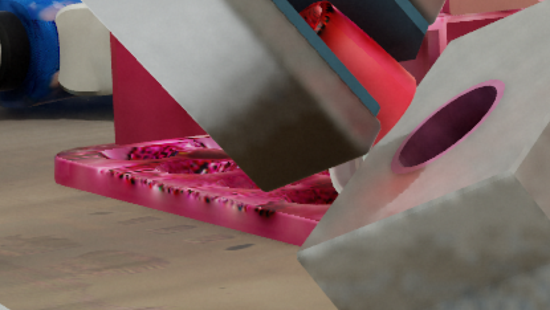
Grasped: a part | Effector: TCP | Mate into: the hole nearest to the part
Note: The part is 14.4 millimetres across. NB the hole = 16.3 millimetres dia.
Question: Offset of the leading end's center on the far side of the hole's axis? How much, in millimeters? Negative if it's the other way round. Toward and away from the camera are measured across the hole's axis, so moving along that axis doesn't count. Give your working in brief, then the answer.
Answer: Leading end at [378, 119], hole at [447, 126]
Gap along the axis ≈ 7.4 mm
Pushed straight in, it lands at [412, 161]
Its miss has a component of 5.9 px closer to the camera
Scale that way ≈ 2.2 px/mm
Offset = 5.9 / 2.2 = 2.7 mm
So: -2.7
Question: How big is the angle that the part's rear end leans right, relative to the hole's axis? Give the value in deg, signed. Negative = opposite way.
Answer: -8
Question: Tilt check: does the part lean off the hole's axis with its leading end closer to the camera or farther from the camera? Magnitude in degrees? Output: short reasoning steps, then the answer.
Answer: Leading end at [378, 119]
10 mm back along its center line: [325, 69]
If it were straight, that would be at [332, 62]
The difference has a component of 0.4 px closer to the camera
At about 1.96 px/mm, that's 0.4 / 1.96 = 0.2 mm
Its rear end leans asin(0.2 / 10) = 1° that way, so its leading end points farther from the camera
So: Farther, 1 degree
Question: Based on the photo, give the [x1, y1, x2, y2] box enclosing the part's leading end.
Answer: [339, 78, 418, 161]
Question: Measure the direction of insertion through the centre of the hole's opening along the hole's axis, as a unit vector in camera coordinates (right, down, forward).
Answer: [0.61, 0.76, 0.23]
